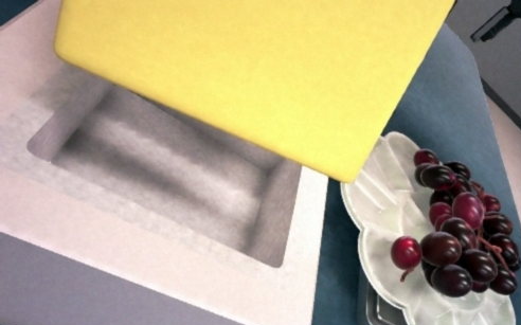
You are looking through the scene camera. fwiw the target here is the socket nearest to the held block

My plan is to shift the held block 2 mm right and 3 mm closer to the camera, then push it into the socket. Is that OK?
Not yet. That move goes the wrong way. Tilt the held block's back end 13° right and 23° closer to the camera, pivoting on its lower end. Shift the held block 2 mm right and 3 mm farther from the camera. Then guide it straight in.

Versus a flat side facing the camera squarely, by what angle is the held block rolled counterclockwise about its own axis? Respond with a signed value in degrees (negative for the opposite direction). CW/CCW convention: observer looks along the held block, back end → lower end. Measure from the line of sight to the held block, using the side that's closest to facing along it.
2
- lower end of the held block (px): (231, 99)
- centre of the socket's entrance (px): (208, 138)
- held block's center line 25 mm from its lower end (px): (264, 19)
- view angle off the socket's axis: 47°
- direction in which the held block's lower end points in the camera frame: [-0.47, 0.81, 0.35]
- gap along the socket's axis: 22 mm
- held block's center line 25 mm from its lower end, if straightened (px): (276, 38)
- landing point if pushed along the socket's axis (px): (200, 141)
